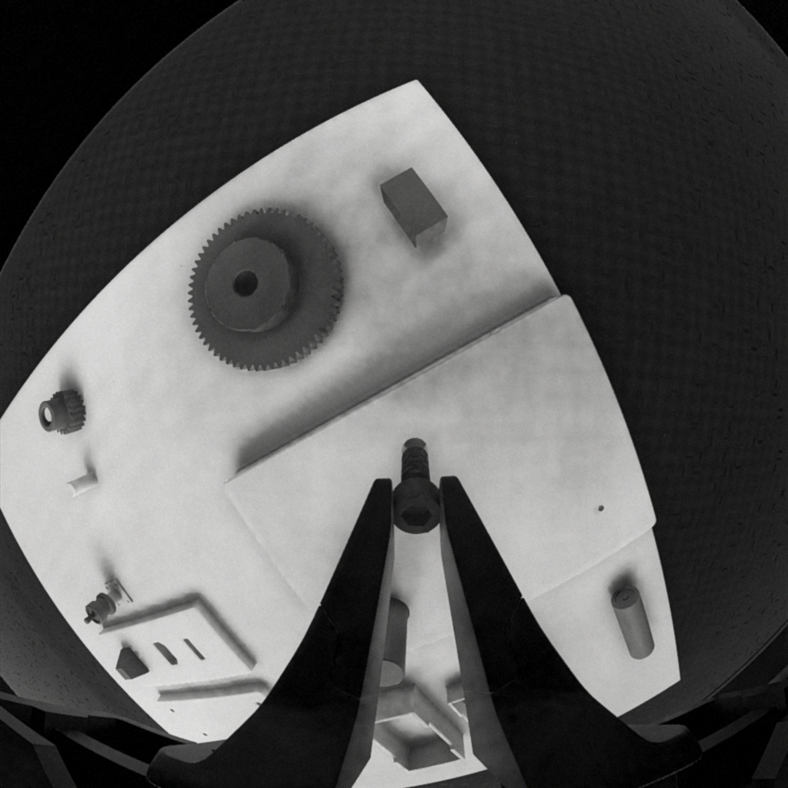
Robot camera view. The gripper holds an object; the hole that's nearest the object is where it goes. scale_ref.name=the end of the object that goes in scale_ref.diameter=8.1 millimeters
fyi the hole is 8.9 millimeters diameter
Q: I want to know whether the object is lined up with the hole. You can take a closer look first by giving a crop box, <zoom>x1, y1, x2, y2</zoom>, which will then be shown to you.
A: <zoom>370, 410, 490, 530</zoom>
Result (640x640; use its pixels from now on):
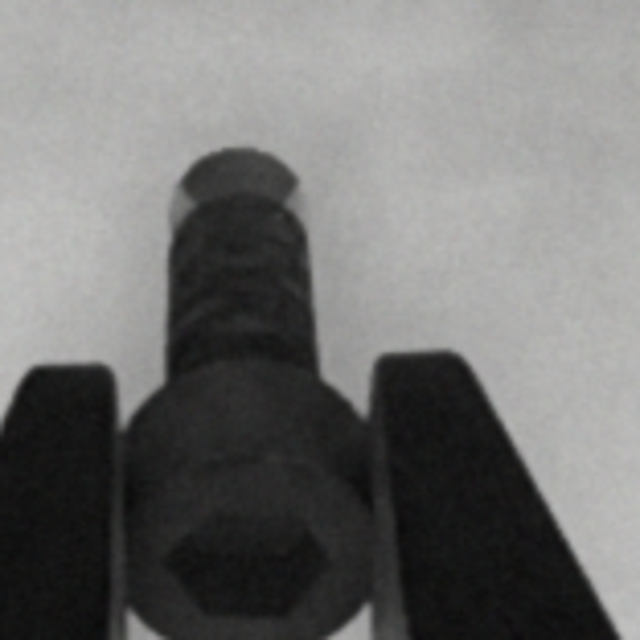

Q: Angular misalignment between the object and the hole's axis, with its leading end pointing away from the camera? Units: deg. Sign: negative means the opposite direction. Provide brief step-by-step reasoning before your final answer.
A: Leading end at [238, 250]
20 mm back along its center line: [245, 458]
If it were straight, that would be at [236, 368]
The difference has a component of 94.6 px away from the camera
At about 18.9 px/mm, that's 94.6 / 18.9 = 5.0 mm
Its back end leans asin(5.0 / 20) = 14° that way, so its leading end points towards the camera
=> -14

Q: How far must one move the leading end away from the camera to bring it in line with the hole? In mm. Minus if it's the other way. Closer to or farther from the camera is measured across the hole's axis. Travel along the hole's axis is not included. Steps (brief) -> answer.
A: Leading end at [238, 250], hole at [238, 214]
Gap along the axis ≈ 15.7 mm
Pushed straight in, it lands at [239, 181]
Its miss has a component of 32.9 px towards the camera
Scale that way ≈ 14.73 px/mm
Offset = 32.9 / 14.73 = 2.2 mm
=> +2.2

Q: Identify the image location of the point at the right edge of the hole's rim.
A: [307, 215]

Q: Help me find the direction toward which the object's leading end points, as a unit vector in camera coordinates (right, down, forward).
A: [0.03, -0.37, 0.93]

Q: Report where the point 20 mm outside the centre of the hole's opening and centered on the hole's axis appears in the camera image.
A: [237, 310]

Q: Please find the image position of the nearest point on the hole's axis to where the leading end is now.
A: [237, 287]
